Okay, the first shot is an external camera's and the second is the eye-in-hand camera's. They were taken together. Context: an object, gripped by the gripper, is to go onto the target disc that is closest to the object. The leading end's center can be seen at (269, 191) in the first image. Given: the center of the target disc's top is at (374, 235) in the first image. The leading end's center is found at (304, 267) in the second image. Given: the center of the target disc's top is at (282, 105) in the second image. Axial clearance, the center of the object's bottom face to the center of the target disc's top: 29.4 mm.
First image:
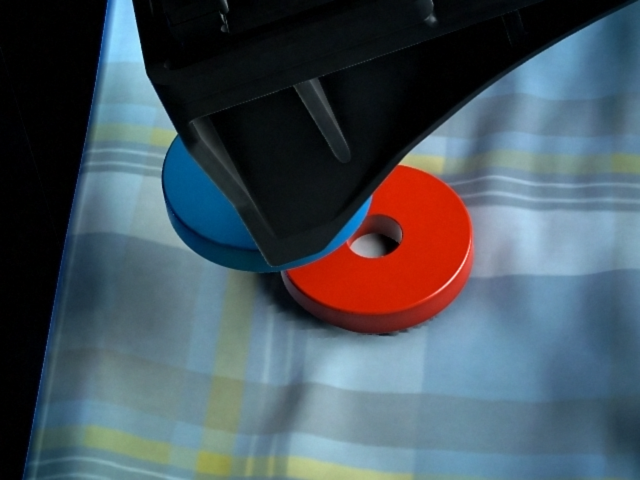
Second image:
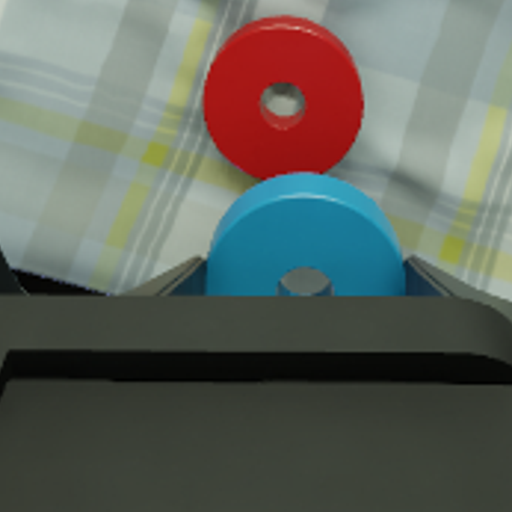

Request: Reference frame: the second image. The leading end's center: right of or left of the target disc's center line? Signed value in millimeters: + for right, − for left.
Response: 7
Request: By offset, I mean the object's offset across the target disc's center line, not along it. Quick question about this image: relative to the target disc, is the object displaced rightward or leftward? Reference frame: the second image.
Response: It's displaced rightward.
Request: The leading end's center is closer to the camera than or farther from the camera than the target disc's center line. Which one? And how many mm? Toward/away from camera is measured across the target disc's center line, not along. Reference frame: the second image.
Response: Farther, 22 mm
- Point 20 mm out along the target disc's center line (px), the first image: (367, 178)
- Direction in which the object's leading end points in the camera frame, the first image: [0.08, 0.62, 0.78]
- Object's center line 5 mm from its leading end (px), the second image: (305, 285)
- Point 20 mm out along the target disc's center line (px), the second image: (278, 148)
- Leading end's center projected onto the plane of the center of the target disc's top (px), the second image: (305, 183)
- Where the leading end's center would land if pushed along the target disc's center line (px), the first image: (284, 275)
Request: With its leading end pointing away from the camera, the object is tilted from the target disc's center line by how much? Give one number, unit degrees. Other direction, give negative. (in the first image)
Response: 1
